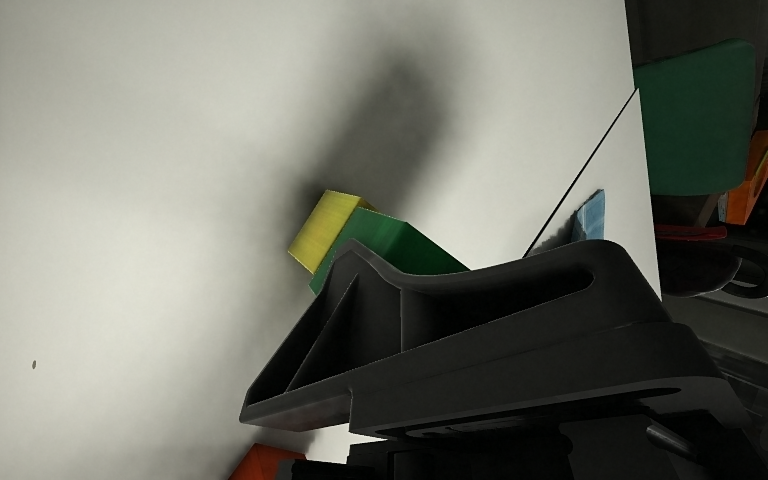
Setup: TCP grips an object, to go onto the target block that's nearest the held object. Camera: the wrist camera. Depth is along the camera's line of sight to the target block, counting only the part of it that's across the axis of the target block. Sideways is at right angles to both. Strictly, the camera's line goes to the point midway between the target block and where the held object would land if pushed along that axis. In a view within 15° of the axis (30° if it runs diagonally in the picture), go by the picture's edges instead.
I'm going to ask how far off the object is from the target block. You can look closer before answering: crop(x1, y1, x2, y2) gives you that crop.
crop(190, 120, 430, 360)
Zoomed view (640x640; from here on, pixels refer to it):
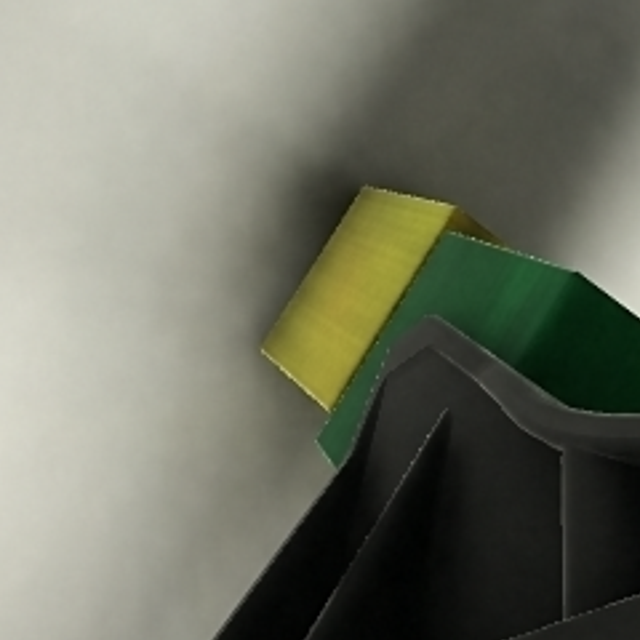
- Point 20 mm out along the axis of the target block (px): x=527, y=386
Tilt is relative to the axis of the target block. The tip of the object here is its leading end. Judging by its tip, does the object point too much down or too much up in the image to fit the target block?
up
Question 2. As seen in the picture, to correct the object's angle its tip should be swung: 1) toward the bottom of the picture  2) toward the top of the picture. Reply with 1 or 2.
1
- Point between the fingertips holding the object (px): x=516, y=387
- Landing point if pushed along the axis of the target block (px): x=460, y=380
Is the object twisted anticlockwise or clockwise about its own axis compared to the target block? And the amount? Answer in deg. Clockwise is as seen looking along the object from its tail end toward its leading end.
Anticlockwise, 1°
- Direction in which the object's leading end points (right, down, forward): [-0.47, -0.22, 0.85]
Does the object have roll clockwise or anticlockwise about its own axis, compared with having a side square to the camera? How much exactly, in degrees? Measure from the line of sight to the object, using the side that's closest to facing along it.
Anticlockwise, 4°
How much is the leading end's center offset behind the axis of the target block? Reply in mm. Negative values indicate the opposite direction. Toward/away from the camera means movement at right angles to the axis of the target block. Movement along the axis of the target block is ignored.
-1.4
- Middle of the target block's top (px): x=477, y=360
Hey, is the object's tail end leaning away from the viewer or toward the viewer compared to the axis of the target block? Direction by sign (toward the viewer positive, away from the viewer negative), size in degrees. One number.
4
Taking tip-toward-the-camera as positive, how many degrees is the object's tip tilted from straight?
-4 degrees
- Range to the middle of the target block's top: 17.7 cm
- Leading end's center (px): x=472, y=387
